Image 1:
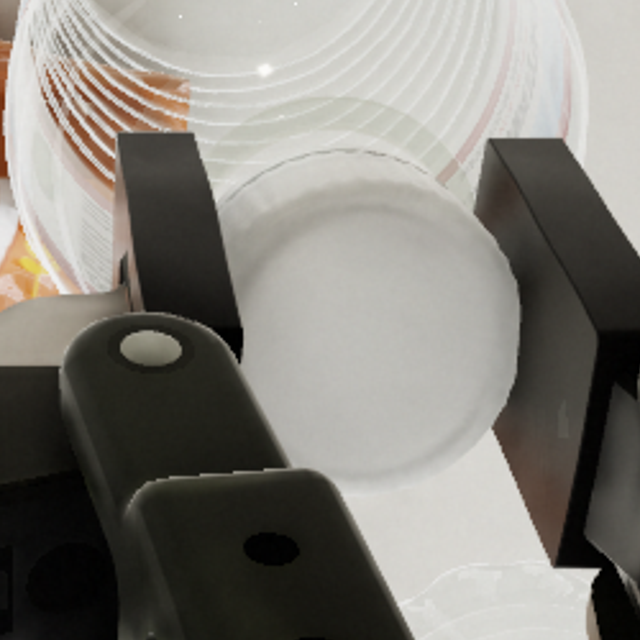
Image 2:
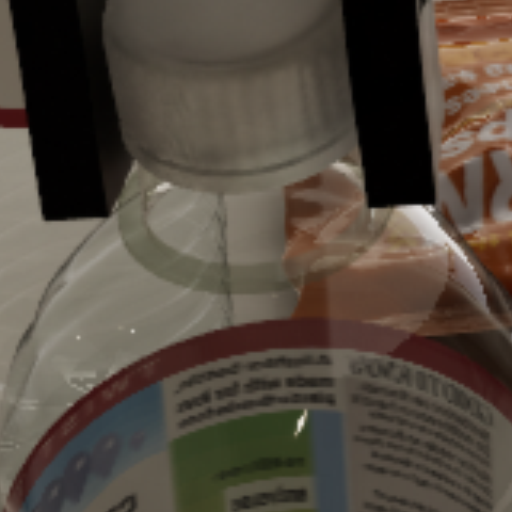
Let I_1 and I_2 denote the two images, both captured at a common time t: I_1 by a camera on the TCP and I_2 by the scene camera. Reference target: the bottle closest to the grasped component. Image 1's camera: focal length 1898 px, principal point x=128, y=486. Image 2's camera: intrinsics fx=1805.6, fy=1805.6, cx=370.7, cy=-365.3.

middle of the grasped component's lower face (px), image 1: x=334, y=301
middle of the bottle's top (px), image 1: x=325, y=252
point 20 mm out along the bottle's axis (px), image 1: x=349, y=339
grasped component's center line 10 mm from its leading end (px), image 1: x=353, y=332
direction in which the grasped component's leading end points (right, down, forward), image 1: [-0.06, -0.35, 0.93]
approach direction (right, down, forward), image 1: [-0.01, -0.48, 0.88]
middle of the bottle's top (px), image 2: x=255, y=193
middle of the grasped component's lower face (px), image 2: x=251, y=98
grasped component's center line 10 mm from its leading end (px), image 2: x=238, y=22
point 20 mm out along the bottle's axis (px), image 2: x=242, y=29
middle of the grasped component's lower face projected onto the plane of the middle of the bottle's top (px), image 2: x=259, y=193
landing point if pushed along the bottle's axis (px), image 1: x=321, y=253
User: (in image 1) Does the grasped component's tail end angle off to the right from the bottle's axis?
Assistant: yes
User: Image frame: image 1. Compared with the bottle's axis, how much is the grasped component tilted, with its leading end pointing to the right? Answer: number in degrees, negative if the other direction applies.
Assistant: -5
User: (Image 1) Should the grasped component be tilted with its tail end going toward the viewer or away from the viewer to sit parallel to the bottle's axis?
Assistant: away
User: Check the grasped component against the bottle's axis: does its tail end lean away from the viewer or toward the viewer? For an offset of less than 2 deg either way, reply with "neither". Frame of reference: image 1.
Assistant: toward
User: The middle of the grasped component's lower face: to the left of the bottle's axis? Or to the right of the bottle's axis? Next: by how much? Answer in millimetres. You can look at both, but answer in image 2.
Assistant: 0 mm
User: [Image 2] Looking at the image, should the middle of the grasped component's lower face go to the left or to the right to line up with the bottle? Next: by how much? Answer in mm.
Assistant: 0 mm
